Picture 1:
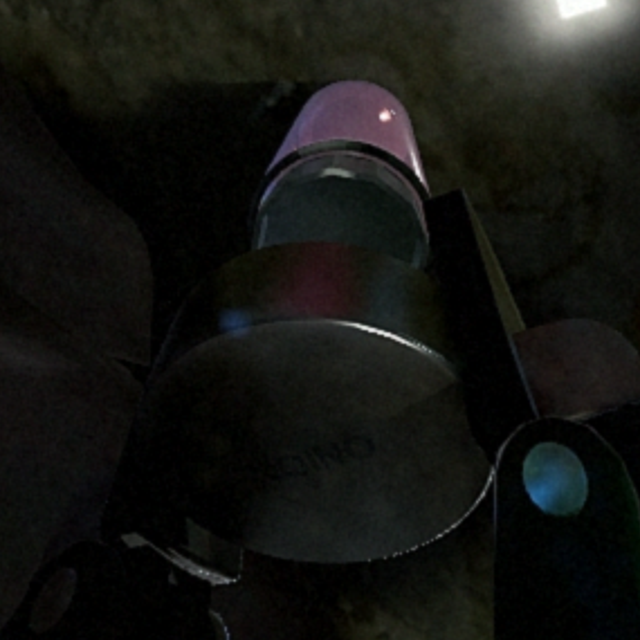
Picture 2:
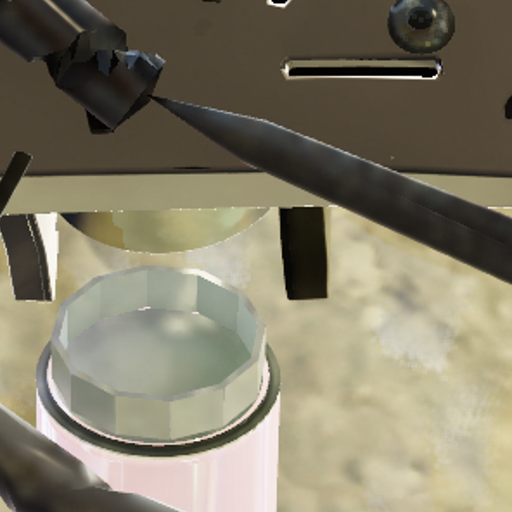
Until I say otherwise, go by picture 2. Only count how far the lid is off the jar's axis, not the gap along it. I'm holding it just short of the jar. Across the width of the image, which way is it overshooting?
To the right.
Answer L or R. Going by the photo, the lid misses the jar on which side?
R
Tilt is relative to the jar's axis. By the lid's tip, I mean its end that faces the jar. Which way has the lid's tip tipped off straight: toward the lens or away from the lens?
Away from the lens, by 10°.
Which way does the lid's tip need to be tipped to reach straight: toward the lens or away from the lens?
Toward the lens, by 10°.
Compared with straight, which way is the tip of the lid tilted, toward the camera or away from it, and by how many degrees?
Away from the camera, 10°
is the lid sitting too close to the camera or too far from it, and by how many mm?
too far from the camera, 2.0 mm
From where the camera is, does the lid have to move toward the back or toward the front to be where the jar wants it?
front
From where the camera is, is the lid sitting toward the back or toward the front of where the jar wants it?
back
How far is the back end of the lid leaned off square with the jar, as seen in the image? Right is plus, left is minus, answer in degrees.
-5°
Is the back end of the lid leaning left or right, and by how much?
Left, 5°
